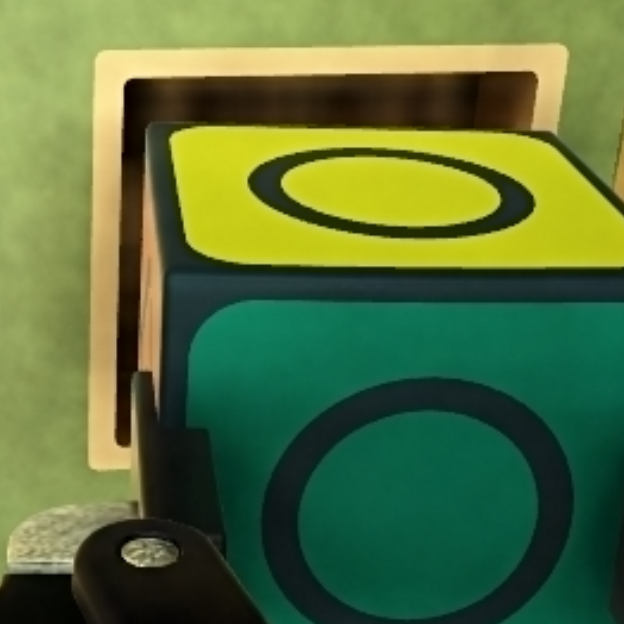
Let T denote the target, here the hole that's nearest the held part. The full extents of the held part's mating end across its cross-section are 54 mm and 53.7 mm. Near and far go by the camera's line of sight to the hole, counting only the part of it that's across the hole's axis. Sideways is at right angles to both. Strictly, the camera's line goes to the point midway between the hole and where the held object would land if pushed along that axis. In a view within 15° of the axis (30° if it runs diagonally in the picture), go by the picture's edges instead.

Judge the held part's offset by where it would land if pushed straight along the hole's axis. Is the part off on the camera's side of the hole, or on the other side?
the other side

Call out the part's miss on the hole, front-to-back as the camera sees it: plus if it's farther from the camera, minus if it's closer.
+3.1 mm

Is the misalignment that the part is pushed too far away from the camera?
Yes

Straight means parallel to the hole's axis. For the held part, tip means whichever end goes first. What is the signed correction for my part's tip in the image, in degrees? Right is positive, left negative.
-3°

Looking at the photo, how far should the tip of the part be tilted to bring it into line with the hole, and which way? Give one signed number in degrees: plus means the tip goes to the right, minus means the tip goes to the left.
-3°

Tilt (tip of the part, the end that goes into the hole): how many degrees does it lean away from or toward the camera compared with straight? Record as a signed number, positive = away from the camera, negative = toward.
8°

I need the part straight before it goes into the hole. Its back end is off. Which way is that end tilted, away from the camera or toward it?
Toward the camera.

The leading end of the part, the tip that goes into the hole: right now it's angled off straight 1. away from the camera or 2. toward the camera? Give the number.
1
